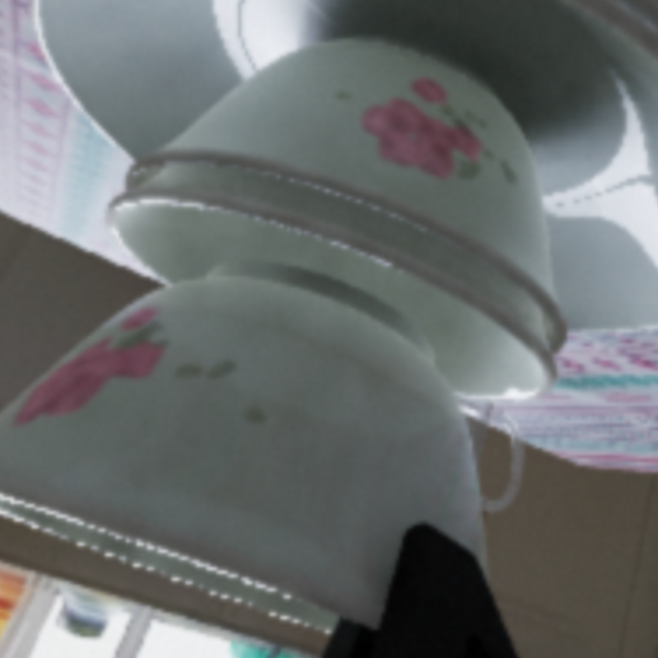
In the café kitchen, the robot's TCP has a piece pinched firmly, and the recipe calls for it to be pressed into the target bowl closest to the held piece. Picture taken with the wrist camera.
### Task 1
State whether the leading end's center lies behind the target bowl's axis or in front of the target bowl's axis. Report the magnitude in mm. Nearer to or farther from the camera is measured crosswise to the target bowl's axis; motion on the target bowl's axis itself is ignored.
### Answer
Unclear from this view: probably between 15 mm in front and 0 mm. I'd look again from closer, or from another side.

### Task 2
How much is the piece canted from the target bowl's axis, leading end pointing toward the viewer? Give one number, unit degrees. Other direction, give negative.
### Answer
-9

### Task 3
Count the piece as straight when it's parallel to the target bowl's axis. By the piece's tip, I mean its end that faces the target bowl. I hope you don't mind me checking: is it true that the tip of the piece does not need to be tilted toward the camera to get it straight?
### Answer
No
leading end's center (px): x=318, y=327
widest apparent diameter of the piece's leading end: 244 px
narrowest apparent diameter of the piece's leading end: 89 px
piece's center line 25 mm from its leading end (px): x=276, y=434
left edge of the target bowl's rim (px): x=118, y=237
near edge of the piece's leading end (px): x=337, y=279
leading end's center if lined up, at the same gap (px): x=318, y=334
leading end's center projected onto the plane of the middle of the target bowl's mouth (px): x=326, y=307
